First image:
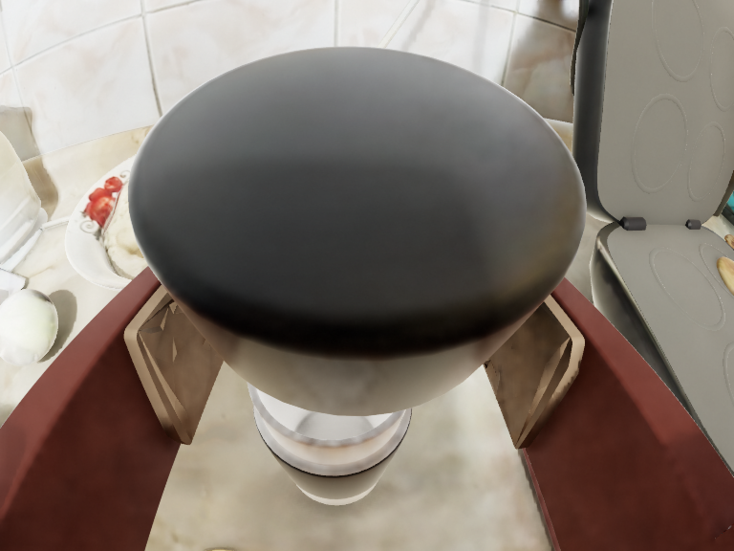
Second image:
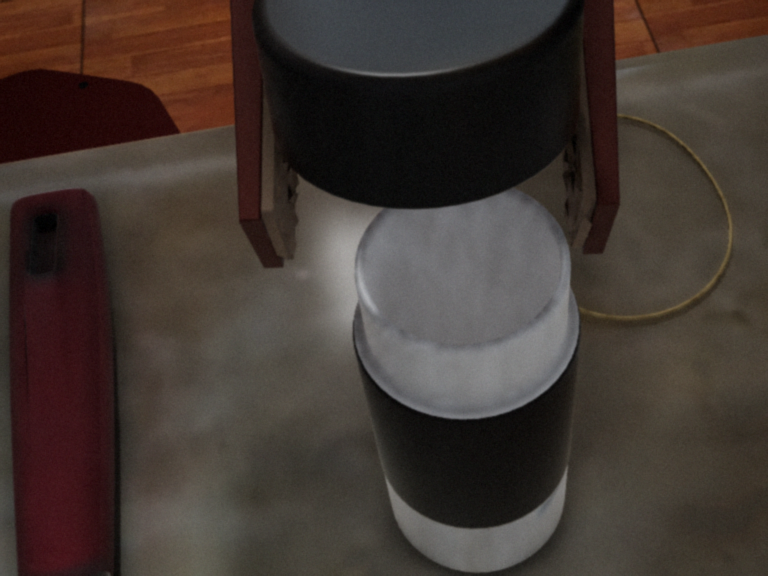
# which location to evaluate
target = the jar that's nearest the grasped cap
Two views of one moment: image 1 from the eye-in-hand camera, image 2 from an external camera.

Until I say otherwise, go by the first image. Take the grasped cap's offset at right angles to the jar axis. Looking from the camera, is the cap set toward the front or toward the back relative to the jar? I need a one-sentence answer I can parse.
It is set toward the front.
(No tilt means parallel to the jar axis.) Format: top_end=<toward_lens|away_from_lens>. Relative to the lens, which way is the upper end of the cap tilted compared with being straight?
top_end=toward_lens
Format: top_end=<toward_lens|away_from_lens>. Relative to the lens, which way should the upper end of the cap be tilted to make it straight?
top_end=away_from_lens
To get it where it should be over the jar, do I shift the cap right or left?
left
